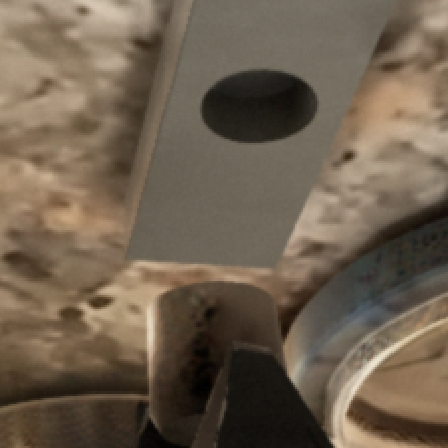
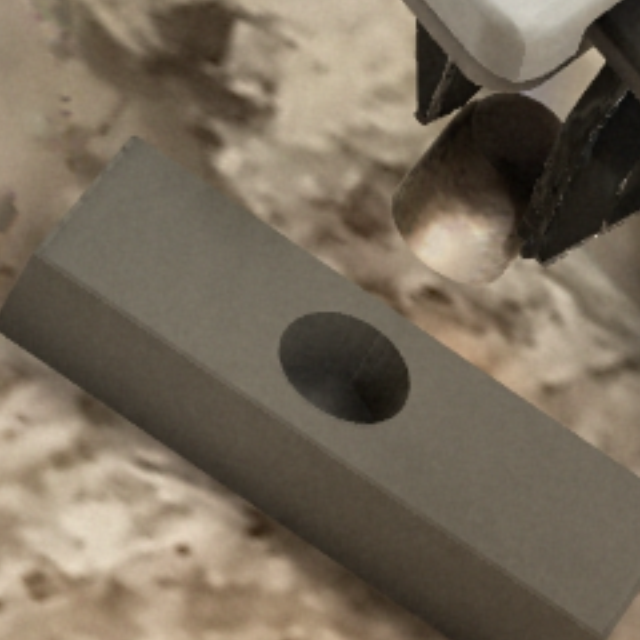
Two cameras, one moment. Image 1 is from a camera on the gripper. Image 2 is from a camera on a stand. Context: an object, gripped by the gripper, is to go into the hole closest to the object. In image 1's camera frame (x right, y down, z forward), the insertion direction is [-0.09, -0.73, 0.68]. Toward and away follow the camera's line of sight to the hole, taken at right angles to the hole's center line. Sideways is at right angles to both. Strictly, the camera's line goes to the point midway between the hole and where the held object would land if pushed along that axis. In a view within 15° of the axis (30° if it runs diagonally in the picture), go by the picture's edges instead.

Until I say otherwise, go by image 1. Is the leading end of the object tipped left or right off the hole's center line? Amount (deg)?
0 degrees
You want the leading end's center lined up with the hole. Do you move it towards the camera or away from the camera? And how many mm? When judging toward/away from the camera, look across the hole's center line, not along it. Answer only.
0.0 mm
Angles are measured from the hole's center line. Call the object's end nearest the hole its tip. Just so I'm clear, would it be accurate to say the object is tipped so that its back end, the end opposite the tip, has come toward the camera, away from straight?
No
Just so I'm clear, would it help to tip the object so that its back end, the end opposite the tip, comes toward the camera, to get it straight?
Yes
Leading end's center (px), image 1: (212, 308)
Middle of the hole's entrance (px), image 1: (259, 107)
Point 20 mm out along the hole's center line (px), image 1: (272, 211)
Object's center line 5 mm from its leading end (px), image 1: (214, 344)
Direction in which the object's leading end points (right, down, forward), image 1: [-0.09, -0.80, 0.60]
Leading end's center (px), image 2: (452, 227)
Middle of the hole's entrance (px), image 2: (345, 366)
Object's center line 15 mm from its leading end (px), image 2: (517, 149)
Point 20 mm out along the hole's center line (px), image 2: (412, 259)
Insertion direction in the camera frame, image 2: [-0.41, 0.65, 0.64]
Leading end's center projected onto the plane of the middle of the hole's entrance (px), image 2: (333, 418)
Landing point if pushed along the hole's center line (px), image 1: (199, 113)
